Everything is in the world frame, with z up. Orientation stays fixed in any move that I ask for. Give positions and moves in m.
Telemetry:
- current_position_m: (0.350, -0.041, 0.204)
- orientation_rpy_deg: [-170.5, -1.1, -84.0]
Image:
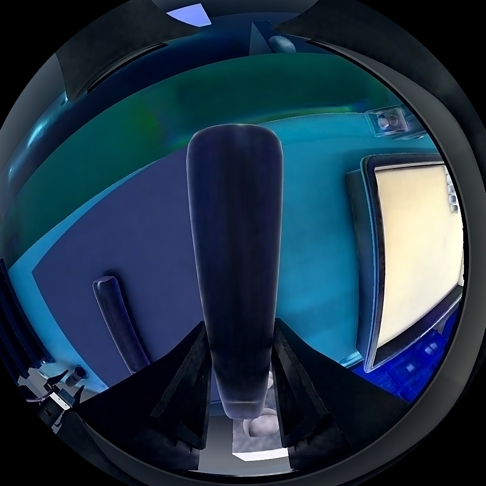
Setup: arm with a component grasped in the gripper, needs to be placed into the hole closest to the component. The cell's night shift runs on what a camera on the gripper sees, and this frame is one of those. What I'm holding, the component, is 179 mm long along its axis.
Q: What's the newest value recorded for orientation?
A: [-170.5, -1.1, -84.0]
